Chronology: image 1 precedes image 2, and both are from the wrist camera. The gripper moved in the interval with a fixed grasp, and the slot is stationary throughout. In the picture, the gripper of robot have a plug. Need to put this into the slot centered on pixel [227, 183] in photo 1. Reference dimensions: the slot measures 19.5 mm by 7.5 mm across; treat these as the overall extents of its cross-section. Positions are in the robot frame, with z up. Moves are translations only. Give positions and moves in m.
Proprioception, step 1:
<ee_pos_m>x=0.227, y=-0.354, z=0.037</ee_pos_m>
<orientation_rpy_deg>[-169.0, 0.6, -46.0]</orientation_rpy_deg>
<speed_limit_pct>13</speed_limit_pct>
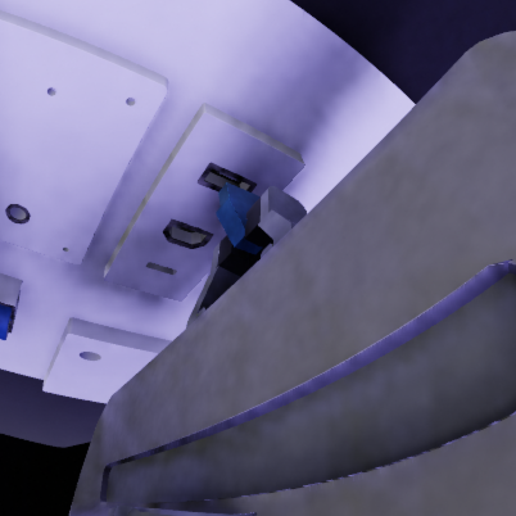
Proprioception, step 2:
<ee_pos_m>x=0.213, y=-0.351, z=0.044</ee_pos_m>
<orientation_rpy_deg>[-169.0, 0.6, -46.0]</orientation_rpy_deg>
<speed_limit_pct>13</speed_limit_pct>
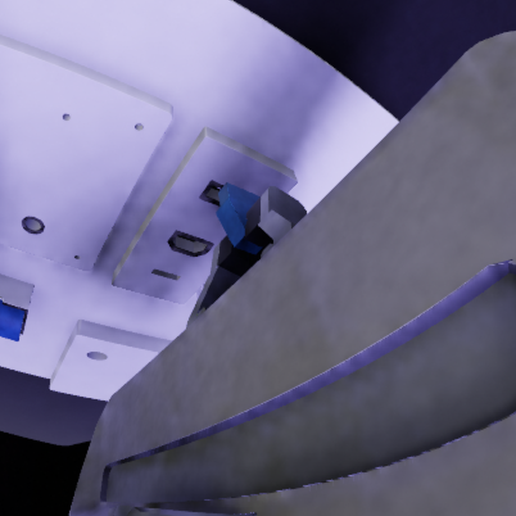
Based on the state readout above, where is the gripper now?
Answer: x=0.213, y=-0.351, z=0.044

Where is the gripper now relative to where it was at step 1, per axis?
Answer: x=-0.014, y=0.003, z=0.007

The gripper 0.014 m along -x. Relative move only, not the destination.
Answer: x=-0.014, y=0.000, z=0.000
